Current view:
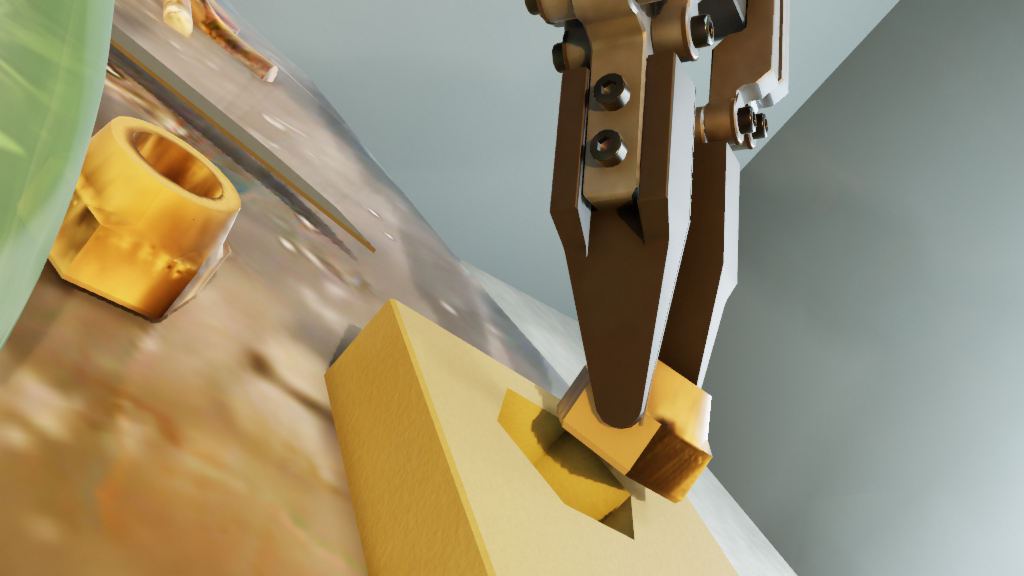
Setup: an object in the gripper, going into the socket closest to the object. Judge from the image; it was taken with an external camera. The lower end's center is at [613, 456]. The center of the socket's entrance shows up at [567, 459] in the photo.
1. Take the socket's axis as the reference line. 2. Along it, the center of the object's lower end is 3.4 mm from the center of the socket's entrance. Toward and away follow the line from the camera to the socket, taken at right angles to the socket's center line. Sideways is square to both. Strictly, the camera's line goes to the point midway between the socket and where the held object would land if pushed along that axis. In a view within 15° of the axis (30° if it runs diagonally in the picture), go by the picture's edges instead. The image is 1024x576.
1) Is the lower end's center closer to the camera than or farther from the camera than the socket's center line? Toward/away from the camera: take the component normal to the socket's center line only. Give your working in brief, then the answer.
Lower end at [613, 456], socket at [567, 459]
Gap along the axis ≈ 3.4 mm
Pushed straight in, it lands at [600, 469]
Its miss has a component of 16.1 px farther from the camera
Scale that way ≈ 1.73 px/mm
Offset = 16.1 / 1.73 = 9.3 mm
Answer: farther
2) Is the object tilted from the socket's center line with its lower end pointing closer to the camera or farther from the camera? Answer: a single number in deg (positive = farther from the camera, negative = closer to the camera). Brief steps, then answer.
If it were straight, the object would be seen about 75° from end-on
It's seen about 84° from end-on
Its top leans 84 - 75 = 9° farther from the camera, so its lower end points closer to the camera
Answer: -9
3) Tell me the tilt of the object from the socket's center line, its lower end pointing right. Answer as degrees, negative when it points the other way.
9
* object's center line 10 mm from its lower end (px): [646, 409]
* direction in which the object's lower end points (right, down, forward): [-0.57, 0.82, 0.02]
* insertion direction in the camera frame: [-0.65, 0.73, 0.21]
